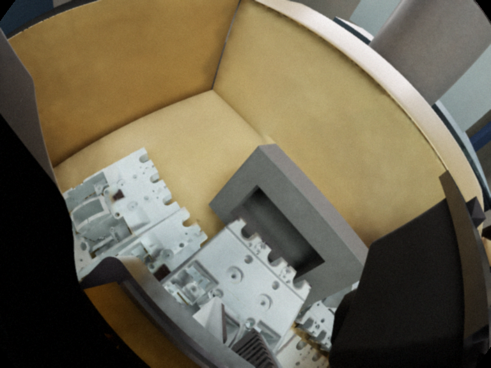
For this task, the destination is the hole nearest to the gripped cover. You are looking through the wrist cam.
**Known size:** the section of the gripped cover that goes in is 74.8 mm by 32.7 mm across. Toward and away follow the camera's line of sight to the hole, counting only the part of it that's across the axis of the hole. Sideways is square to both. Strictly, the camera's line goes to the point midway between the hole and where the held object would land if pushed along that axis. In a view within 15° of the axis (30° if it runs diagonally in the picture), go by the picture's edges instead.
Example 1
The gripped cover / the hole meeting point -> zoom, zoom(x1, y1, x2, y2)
zoom(150, 128, 390, 368)
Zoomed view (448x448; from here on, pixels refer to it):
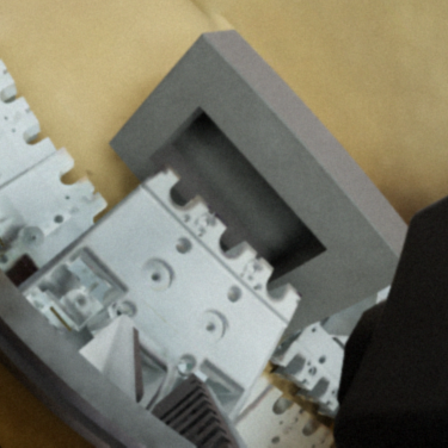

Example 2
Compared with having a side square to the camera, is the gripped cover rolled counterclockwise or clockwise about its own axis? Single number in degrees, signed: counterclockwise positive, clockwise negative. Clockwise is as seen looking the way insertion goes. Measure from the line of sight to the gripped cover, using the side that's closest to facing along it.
-14

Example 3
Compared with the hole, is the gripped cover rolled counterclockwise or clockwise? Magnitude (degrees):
1 deg counterclockwise

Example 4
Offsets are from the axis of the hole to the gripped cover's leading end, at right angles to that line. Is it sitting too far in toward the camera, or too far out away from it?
Too far out away from it

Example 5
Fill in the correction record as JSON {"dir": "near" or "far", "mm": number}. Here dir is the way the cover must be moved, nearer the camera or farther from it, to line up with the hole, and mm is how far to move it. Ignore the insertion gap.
{"dir": "near", "mm": 13.6}

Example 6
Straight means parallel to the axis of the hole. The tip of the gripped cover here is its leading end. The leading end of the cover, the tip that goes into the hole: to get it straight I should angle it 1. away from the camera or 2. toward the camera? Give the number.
1

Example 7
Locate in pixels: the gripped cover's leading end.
(212, 247)

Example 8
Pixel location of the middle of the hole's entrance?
(234, 203)

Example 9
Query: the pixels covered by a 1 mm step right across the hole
2.4

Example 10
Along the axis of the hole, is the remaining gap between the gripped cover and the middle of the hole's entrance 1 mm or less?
No

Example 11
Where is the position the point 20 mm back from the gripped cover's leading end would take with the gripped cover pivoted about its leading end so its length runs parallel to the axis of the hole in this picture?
(190, 275)

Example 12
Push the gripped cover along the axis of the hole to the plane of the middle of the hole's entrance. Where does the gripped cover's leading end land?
(226, 229)
